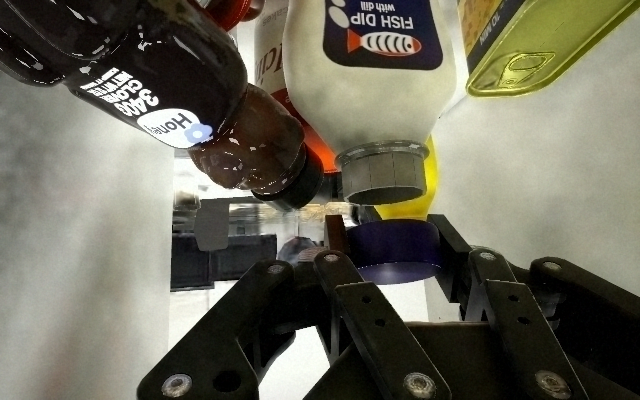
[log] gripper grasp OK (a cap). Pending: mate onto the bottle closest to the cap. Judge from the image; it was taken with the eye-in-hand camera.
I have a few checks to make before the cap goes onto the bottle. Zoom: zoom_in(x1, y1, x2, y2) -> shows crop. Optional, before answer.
zoom_in(330, 150, 470, 290)
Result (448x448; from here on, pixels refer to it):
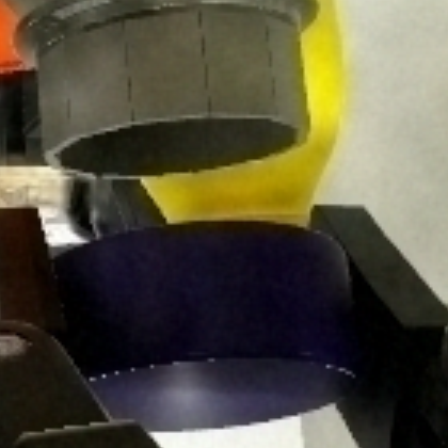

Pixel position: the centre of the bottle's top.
[175, 149]

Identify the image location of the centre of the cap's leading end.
[185, 273]

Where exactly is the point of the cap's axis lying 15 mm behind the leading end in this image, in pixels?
[196, 385]

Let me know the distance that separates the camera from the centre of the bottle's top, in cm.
16.2 cm

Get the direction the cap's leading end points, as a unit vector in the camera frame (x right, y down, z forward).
[-0.02, -0.91, 0.42]

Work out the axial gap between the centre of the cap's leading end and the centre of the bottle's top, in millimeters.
16.1 mm

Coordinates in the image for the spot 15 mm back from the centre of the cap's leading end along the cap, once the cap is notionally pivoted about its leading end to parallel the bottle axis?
[197, 388]

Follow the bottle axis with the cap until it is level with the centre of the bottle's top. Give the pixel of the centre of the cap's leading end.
[173, 154]

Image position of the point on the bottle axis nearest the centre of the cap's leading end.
[187, 270]

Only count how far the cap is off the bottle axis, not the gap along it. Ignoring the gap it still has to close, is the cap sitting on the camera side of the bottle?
No

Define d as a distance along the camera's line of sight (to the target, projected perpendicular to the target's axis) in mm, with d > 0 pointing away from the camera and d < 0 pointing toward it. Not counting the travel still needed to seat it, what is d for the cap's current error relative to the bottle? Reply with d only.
3.0

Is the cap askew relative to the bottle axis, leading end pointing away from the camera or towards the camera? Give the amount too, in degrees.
Away, 12.1°

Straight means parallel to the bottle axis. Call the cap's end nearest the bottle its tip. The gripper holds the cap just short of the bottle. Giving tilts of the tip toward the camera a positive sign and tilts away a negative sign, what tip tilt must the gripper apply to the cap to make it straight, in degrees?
+12.1°
